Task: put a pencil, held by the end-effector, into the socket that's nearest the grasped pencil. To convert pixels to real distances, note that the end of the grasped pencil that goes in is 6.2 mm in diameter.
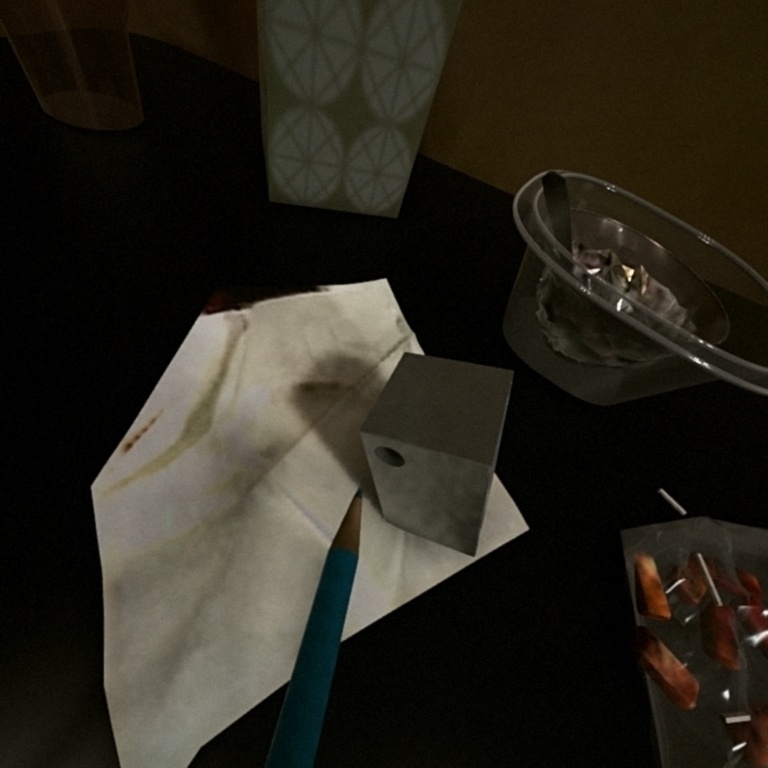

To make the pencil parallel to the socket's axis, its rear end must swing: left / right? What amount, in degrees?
left, 11°

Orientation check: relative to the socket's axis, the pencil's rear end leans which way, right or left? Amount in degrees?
right, 11°
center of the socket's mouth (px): (389, 456)
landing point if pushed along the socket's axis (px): (379, 446)
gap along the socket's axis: 11.4 mm
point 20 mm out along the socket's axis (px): (359, 519)
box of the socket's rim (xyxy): [374, 446, 405, 466]
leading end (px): (362, 480)
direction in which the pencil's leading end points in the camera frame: [0.17, -0.63, 0.76]

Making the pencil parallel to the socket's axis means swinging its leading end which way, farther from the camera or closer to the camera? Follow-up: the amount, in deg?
closer, 11°
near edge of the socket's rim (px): (393, 449)

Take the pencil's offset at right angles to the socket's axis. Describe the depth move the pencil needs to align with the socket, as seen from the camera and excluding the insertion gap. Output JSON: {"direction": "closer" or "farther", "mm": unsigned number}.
{"direction": "farther", "mm": 2.6}

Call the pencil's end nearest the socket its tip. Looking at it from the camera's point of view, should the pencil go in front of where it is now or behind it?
behind
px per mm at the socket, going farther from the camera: 1.6
